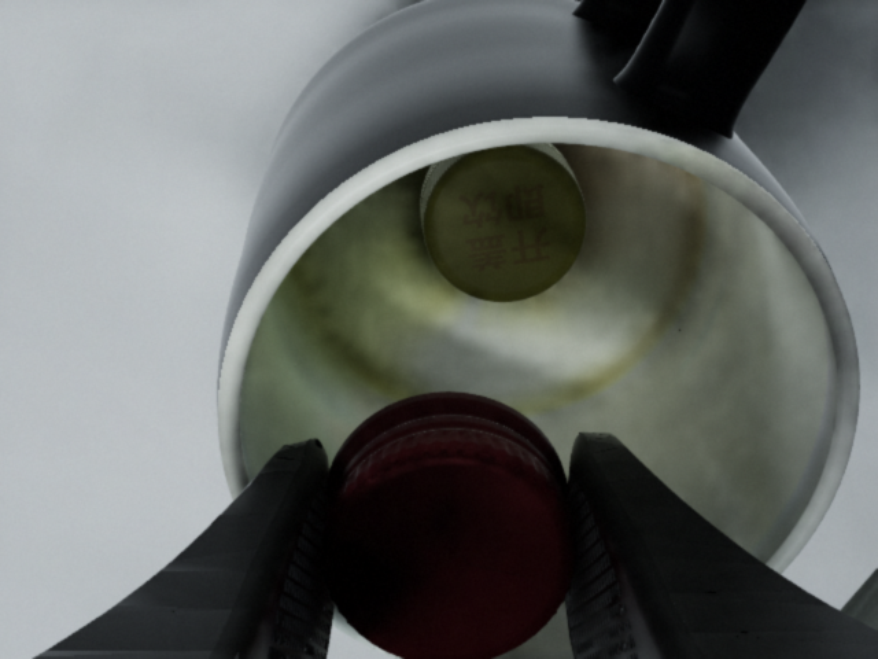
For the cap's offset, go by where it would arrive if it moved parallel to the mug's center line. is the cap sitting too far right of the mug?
no
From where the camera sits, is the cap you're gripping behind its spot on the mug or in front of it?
Behind
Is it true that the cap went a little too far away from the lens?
Yes
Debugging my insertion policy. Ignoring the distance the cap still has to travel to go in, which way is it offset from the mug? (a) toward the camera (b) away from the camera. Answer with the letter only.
b
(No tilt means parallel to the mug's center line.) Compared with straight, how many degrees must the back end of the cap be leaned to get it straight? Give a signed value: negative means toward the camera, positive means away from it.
+5°
